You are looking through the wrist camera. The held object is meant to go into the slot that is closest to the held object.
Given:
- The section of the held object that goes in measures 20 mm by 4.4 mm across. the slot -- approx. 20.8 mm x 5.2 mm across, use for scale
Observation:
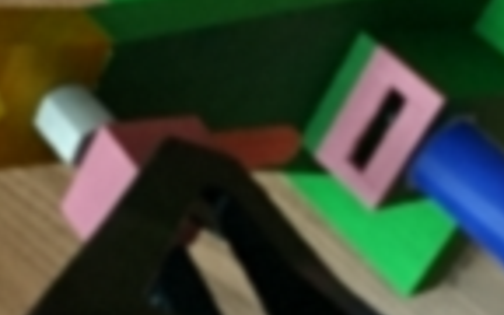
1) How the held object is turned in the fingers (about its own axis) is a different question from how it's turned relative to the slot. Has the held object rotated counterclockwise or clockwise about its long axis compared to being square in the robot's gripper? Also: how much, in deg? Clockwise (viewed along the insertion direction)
counterclockwise, 2°
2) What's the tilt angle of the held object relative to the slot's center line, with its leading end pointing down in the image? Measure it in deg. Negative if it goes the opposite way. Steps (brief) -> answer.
Leading end at [279, 169]
30 mm back along its center line: [166, 185]
If it were straight, that would be at [169, 185]
The difference has a component of 0.6 px up in the image
At about 5.63 px/mm, that's 0.6 / 5.63 = 0.1 mm
Its tail end leans asin(0.1 / 30) = 0° that way
Final answer: 0
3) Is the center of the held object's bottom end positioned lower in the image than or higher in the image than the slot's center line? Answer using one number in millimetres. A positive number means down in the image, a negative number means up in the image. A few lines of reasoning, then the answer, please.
Leading end at [279, 169], slot at [375, 129]
Gap along the axis ≈ 37.4 mm
Pushed straight in, it lands at [389, 152]
Its miss has a component of 24.7 px down in the image
Scale that way ≈ 4.49 px/mm
Offset = 24.7 / 4.49 = 5.5 mm
Final answer: 5.5
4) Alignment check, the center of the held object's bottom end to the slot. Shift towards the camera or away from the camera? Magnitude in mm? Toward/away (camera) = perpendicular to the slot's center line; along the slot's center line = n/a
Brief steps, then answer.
Leading end at [279, 169], slot at [375, 129]
Gap along the axis ≈ 37.4 mm
Pushed straight in, it lands at [389, 152]
Its miss has a component of 10.6 px towards the camera
Scale that way ≈ 3.72 px/mm
Offset = 10.6 / 3.72 = 2.8 mm
Final answer: away, 2.8 mm
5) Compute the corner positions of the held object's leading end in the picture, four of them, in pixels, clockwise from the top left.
[296, 126], [308, 138], [262, 210], [251, 197]
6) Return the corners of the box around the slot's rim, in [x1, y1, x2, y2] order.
[345, 84, 406, 173]
